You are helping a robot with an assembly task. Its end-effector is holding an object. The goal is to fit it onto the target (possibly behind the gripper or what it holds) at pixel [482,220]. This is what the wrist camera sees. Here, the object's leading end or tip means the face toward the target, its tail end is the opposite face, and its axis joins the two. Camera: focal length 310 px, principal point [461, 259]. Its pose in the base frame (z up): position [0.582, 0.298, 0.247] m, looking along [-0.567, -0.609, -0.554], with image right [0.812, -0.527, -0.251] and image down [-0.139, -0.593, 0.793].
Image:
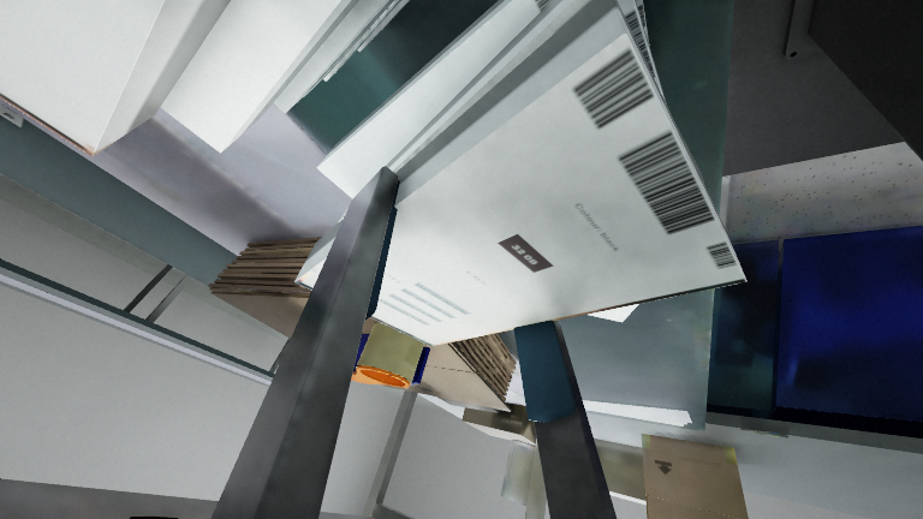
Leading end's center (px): [478, 235]
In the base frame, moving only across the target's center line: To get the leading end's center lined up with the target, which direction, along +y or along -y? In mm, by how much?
-y, 3.1 mm
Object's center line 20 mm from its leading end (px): [472, 273]
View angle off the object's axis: 50.8°
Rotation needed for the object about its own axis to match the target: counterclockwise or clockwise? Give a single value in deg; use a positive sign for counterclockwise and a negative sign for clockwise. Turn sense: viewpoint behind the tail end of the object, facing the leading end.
1.8
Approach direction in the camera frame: [0.25, -0.79, 0.55]
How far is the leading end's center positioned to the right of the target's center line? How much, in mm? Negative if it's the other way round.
0.2
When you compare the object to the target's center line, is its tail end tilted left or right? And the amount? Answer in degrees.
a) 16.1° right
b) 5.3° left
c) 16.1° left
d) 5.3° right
d
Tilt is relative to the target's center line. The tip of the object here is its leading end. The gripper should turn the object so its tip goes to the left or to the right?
So the tip goes to the right.
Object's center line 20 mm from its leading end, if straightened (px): [467, 272]
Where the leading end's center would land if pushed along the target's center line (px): [484, 214]
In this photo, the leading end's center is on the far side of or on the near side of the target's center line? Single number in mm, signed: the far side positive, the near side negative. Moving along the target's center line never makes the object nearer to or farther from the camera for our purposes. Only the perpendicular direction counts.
-4.2
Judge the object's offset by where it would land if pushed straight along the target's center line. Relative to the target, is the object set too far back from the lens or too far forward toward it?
Too far forward toward the lens, 4.2 mm.
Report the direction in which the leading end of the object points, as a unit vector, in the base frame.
[-0.08, 0.05, -1.00]
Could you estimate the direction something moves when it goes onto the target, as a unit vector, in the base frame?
[0.00, 0.00, -1.00]
